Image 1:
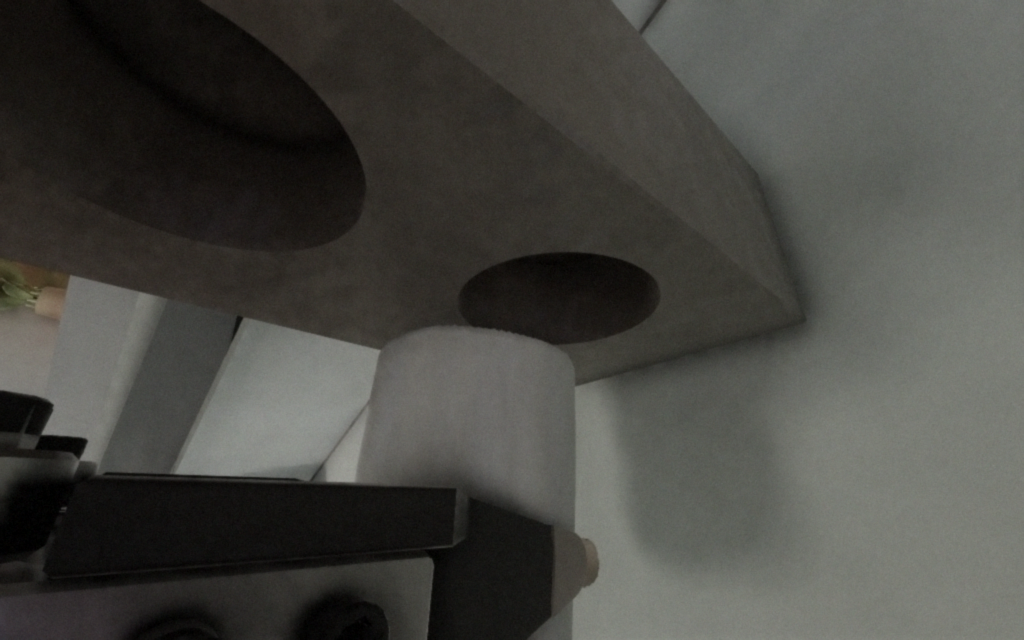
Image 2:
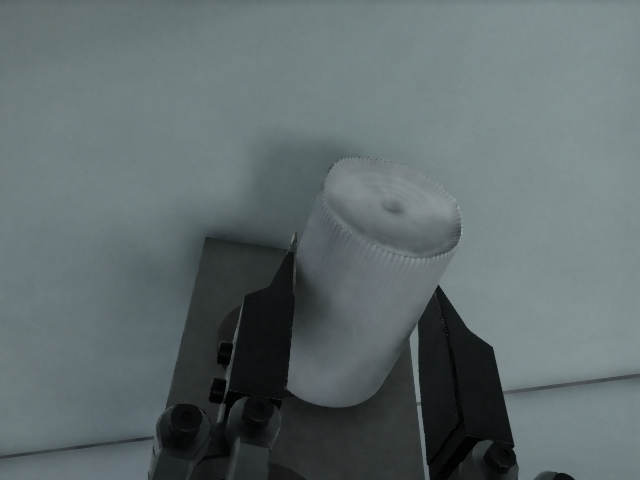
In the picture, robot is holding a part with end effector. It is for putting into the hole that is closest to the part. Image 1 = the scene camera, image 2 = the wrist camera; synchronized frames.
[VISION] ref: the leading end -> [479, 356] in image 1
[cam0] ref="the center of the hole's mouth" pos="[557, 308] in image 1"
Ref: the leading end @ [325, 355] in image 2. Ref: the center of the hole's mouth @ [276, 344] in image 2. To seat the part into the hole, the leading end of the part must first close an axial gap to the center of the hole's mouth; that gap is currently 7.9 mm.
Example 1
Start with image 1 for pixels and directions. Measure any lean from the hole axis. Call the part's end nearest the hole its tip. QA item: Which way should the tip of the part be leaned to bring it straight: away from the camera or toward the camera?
The tip should be leaned 2° away from the camera.
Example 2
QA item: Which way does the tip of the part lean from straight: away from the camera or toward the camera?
The tip leans 2° toward the camera.
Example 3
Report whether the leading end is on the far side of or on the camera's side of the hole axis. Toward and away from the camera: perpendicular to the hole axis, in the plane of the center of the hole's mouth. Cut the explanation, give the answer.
Far side
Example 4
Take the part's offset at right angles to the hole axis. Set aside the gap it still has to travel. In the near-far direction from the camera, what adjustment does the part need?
Move it nearer the camera.
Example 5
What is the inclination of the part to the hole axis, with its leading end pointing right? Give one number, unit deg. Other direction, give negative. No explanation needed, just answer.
3
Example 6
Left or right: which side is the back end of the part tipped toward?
Left
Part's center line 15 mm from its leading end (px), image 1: [472, 432]
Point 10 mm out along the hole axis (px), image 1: [560, 356]
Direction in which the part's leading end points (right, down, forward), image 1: [0.06, -0.92, 0.38]
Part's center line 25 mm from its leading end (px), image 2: [348, 303]
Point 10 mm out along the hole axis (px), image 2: [281, 324]
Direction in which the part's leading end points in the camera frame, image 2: [-0.26, 0.71, 0.66]
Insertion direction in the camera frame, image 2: [-0.19, 0.73, 0.66]
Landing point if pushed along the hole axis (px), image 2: [320, 370]
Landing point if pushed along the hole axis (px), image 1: [480, 320]
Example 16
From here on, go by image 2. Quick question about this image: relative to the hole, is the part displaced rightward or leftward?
It's displaced rightward.
